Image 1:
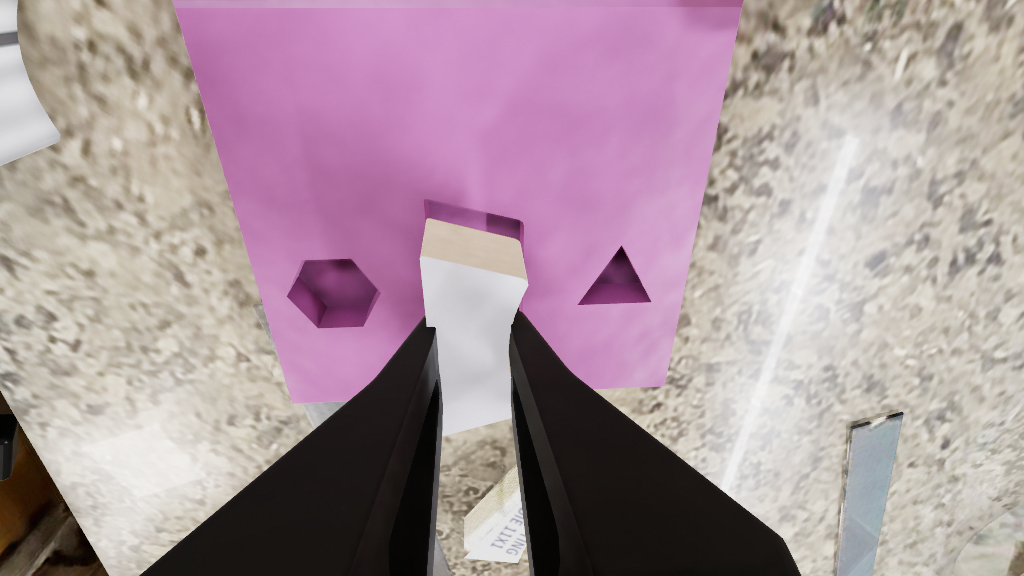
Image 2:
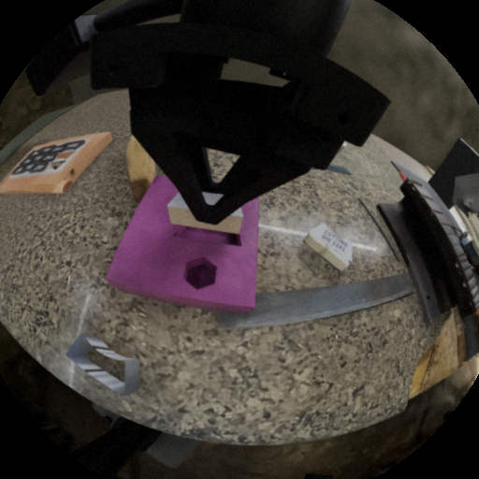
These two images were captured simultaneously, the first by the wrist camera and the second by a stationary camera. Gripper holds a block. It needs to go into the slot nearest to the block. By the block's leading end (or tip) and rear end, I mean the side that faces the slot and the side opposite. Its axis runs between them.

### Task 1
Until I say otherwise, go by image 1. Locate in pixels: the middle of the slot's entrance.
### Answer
[477, 289]
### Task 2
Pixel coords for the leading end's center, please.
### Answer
[477, 308]
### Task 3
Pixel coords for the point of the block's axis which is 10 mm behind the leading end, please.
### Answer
[478, 332]
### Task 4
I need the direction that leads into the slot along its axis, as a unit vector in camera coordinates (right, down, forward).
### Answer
[-0.07, -0.52, 0.85]
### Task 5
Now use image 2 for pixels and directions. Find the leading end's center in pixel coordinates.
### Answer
[207, 217]
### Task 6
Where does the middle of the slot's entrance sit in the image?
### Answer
[209, 228]
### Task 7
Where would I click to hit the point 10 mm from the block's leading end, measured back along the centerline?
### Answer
[207, 207]
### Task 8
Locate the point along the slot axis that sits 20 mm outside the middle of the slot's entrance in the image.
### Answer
[210, 210]
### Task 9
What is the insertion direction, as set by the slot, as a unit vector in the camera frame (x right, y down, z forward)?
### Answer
[-0.14, 0.56, 0.82]
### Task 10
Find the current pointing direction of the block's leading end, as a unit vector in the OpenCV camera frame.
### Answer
[-0.15, 0.56, 0.82]
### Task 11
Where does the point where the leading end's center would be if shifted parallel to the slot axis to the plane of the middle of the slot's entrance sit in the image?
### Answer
[206, 227]
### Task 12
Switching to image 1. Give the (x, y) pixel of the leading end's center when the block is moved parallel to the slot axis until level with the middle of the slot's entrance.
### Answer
[476, 282]
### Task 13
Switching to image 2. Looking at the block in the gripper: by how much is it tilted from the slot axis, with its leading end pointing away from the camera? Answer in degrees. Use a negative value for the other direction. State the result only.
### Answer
-0.1
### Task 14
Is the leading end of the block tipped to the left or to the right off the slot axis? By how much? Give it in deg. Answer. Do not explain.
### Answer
0.2 degrees left
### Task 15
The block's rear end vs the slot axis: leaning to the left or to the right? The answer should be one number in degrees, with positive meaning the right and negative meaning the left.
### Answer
0.2
